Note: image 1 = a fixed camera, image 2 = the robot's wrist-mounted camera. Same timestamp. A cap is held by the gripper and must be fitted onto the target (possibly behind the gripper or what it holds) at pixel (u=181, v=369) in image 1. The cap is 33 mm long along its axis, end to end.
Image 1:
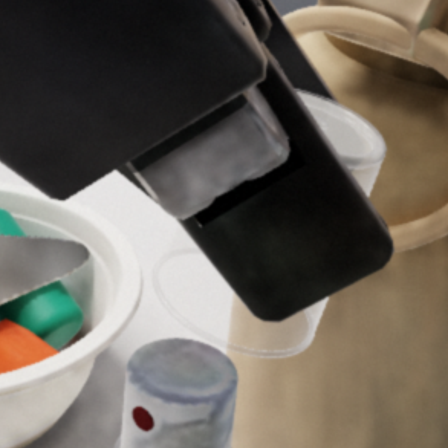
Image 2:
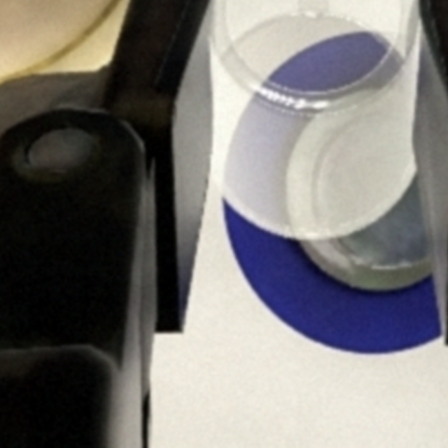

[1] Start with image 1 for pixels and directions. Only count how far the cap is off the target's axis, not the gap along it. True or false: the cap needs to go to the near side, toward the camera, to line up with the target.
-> True
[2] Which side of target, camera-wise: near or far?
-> Far.
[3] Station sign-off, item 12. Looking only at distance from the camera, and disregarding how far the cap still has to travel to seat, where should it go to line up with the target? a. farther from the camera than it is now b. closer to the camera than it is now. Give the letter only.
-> b
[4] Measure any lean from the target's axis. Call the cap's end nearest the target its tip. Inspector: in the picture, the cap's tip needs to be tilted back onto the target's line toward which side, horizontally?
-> Right
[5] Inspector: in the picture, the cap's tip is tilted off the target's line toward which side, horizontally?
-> Left
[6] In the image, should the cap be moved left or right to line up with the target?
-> Left
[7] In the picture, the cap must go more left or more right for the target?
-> More left
